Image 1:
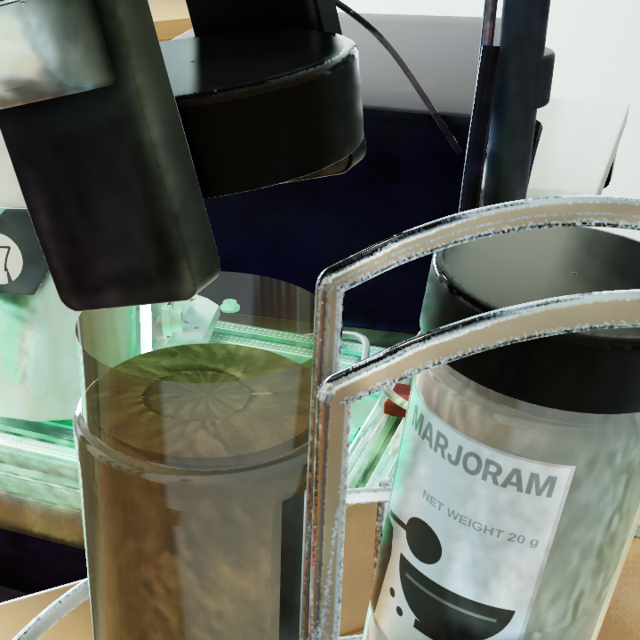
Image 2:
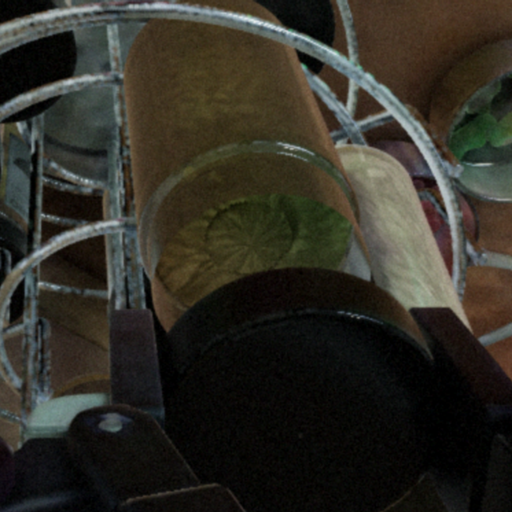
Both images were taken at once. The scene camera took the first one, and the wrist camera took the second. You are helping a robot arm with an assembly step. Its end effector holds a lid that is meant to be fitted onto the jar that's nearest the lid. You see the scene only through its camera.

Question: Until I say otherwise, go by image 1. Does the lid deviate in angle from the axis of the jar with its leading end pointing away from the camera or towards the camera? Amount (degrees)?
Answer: Towards, 2 deg
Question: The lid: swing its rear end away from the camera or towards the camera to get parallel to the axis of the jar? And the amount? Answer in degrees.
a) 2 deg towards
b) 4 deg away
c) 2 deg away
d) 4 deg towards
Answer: a
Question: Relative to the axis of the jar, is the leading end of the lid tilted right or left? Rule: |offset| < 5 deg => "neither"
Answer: Right
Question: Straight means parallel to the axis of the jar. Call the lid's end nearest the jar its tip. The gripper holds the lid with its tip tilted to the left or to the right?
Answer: The tip is tilted to the right.
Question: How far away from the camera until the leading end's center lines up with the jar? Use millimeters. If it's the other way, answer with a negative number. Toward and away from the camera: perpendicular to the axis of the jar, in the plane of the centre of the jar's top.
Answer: 0.1
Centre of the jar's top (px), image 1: (206, 394)
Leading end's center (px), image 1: (204, 152)
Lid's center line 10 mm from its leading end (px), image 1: (194, 80)
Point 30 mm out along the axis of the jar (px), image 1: (202, 214)
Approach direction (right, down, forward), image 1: [0.02, 0.86, 0.51]
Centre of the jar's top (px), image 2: (251, 245)
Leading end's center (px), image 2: (287, 385)
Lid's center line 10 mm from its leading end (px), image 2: (297, 425)
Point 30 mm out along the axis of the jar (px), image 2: (277, 347)
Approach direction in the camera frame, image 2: [-0.03, -0.62, 0.79]
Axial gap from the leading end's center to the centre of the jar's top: 39.1 mm
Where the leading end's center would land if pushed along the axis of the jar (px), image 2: (251, 246)
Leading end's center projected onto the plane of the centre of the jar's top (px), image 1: (209, 394)
